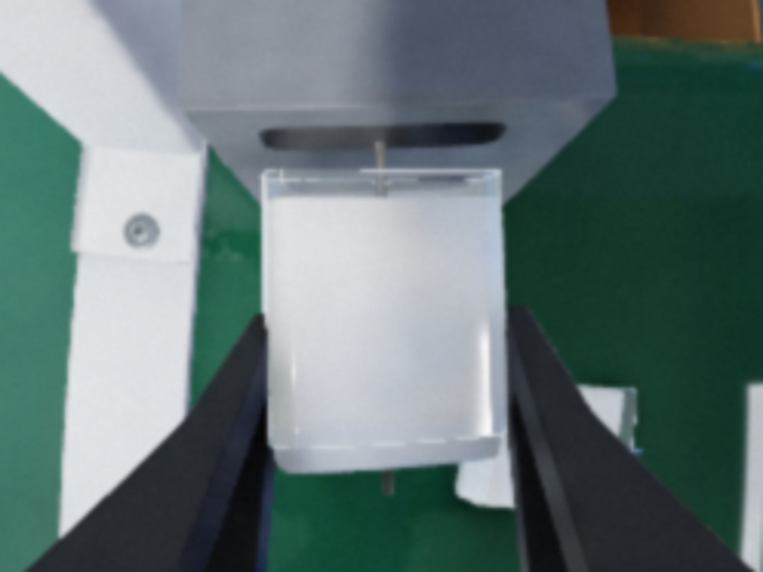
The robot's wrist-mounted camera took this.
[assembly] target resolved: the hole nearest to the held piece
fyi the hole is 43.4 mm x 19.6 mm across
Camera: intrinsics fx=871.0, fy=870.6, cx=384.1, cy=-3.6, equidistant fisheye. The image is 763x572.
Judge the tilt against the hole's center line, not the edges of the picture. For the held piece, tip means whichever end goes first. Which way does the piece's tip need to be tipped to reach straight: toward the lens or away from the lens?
Away from the lens, by 3°.
